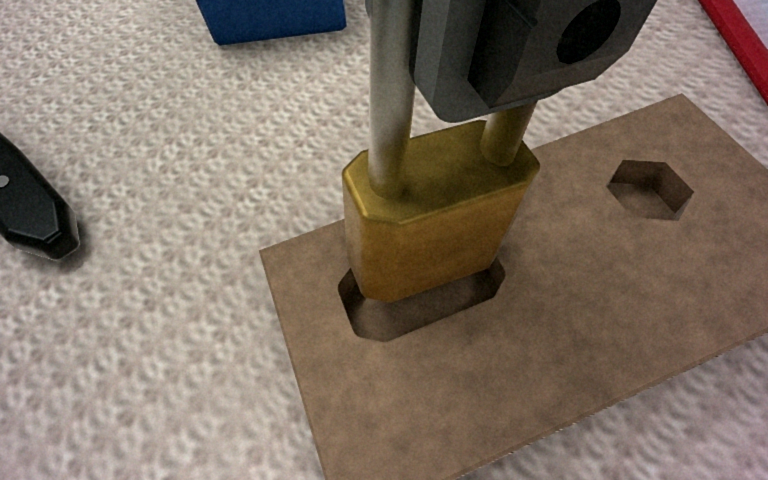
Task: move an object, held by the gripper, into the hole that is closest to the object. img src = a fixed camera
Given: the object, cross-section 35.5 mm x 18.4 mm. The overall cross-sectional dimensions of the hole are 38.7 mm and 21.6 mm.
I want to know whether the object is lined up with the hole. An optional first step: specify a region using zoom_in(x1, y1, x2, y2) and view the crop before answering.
zoom_in(290, 70, 620, 400)
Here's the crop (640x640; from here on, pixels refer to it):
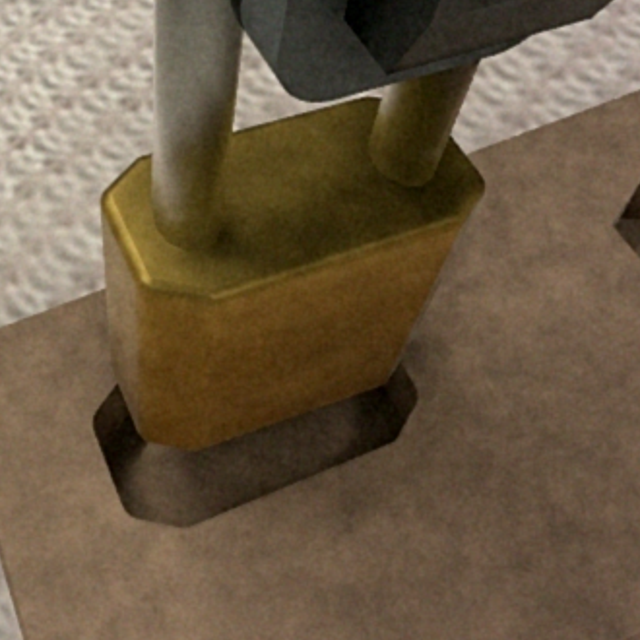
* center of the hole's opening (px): [254, 407]
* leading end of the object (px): [259, 357]
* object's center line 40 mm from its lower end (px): [311, 119]
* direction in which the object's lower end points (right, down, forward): [-0.03, 0.53, 0.85]
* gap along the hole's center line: 2.6 mm
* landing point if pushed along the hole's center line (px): [259, 367]
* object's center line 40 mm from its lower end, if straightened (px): [261, 131]
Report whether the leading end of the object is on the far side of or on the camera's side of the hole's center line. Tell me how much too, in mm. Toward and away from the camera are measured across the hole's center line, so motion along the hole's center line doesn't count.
far side, 5.6 mm
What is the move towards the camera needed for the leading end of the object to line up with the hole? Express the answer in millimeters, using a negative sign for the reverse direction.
5.6
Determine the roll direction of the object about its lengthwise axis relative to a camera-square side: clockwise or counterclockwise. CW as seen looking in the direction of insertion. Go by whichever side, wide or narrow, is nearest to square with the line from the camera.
counterclockwise
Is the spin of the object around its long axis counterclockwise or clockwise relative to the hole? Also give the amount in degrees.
0.0 degrees
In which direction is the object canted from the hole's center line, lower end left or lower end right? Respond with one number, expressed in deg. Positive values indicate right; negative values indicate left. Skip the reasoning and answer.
-6.1
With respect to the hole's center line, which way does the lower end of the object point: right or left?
left
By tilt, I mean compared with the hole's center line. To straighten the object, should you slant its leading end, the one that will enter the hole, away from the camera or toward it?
away
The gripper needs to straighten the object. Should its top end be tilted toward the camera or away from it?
toward
